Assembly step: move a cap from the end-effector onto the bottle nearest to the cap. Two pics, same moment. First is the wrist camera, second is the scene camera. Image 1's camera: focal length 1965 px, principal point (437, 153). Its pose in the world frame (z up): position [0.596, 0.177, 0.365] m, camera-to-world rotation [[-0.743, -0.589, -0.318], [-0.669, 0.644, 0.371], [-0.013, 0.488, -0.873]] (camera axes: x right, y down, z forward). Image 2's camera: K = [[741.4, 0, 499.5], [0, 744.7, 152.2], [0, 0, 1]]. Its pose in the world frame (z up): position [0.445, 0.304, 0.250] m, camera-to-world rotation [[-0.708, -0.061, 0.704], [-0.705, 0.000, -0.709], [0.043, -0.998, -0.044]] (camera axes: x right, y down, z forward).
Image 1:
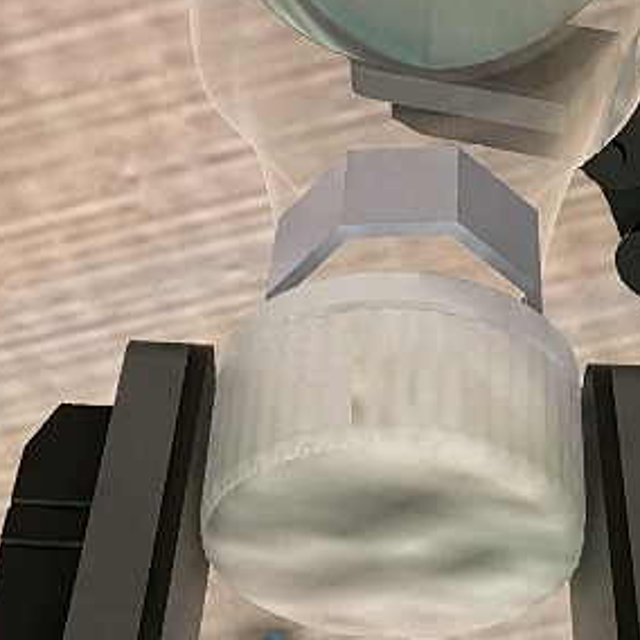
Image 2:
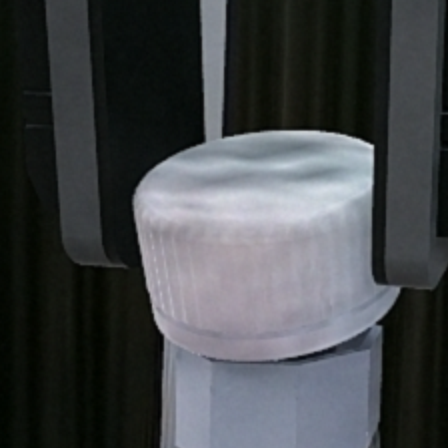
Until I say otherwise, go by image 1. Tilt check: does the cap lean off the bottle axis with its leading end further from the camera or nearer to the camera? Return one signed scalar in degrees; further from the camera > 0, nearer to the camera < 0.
-19
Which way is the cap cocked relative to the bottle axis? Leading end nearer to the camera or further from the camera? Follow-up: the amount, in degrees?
19 degrees nearer
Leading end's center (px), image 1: (398, 381)
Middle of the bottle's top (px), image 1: (406, 341)
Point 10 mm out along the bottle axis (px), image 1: (403, 408)
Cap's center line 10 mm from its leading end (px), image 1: (394, 480)
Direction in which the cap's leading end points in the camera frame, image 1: [0.02, -0.75, 0.66]
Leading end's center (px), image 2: (282, 287)
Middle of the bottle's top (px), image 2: (285, 333)
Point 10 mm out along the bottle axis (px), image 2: (287, 258)
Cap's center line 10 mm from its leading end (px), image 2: (275, 219)
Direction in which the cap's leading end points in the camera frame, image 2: [-0.02, 0.93, 0.37]
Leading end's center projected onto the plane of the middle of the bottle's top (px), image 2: (281, 333)
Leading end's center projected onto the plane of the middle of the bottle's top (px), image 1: (400, 340)
